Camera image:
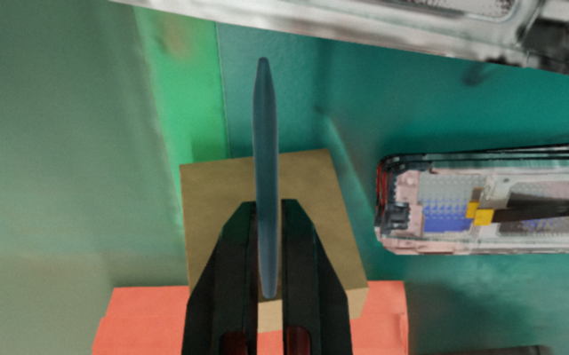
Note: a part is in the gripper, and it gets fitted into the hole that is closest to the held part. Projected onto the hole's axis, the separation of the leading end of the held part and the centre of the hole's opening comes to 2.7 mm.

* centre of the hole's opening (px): (269, 282)
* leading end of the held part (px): (269, 293)
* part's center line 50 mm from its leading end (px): (267, 218)
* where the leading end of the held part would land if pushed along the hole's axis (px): (269, 297)
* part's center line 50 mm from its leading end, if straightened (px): (271, 221)
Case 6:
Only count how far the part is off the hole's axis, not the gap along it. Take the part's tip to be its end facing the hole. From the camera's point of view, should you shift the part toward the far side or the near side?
The far side
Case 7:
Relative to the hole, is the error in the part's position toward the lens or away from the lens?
Toward the lens
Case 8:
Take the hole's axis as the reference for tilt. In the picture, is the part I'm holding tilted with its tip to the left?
No
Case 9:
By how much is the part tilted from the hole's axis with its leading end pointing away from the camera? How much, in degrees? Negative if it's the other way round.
-1
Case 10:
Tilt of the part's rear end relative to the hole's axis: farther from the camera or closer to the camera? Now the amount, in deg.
farther, 1°
